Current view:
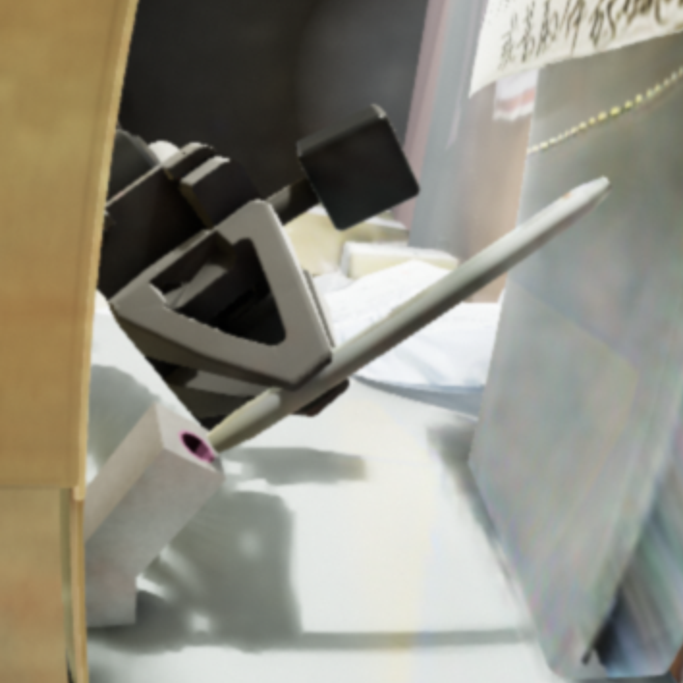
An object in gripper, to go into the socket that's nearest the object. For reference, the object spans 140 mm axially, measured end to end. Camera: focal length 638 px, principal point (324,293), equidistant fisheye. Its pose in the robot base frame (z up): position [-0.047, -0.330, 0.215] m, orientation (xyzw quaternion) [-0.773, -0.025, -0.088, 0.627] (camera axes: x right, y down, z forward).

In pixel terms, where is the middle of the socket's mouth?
(196,446)
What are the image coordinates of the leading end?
(213,443)
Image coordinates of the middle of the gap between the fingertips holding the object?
(322,386)
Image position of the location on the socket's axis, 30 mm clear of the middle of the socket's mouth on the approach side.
(263,368)
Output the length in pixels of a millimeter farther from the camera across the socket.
1.5
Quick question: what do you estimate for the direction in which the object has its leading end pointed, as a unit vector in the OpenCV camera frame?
[-0.84, 0.54, -0.08]
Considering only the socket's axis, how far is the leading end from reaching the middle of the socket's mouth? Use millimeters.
4.1 mm
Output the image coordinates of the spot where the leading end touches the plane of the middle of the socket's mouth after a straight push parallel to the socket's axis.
(204,453)
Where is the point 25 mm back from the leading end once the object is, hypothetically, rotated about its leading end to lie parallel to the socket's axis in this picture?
(269,378)
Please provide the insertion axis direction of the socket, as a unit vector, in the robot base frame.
[-0.51, 0.00, -0.86]
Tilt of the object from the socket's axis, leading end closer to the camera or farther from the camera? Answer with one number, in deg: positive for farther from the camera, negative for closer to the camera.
-11
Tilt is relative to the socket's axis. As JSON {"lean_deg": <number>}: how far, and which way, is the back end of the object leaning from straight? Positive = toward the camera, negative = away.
{"lean_deg": -11}
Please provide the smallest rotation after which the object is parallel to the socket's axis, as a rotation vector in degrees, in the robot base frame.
[6, -19, -4]
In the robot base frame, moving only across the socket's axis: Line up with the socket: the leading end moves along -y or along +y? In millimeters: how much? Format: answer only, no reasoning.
1.1 mm +y
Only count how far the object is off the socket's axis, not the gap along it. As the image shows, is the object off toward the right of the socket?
Yes
